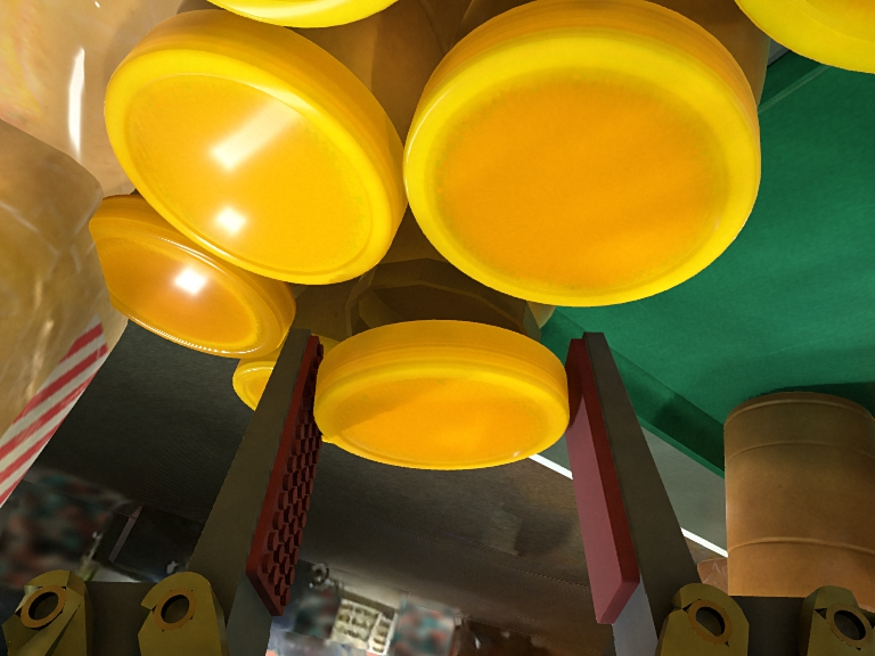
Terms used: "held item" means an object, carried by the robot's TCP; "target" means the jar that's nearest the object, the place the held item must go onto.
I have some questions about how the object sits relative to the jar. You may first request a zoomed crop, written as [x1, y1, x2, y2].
[220, 130, 610, 520]
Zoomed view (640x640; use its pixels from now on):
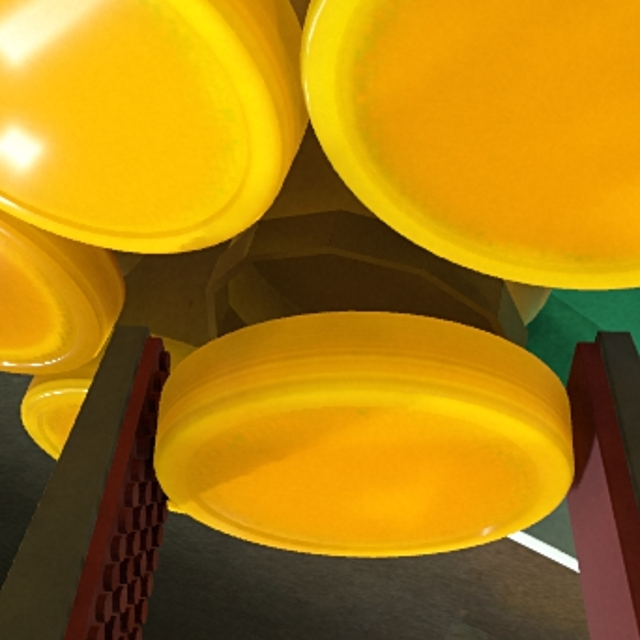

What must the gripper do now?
Tilt the object's rear end 12 degrees left, pivoting on its leading end. Move the object 3.8 mm left and 6.7 mm away from the camera. Then slide it straight on.
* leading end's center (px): [364, 424]
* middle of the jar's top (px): [357, 352]
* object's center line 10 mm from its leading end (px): [363, 488]
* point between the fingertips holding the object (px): [371, 371]
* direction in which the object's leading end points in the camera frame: [0.02, -0.83, 0.55]
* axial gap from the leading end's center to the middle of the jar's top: 15.6 mm
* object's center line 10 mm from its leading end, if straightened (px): [348, 486]
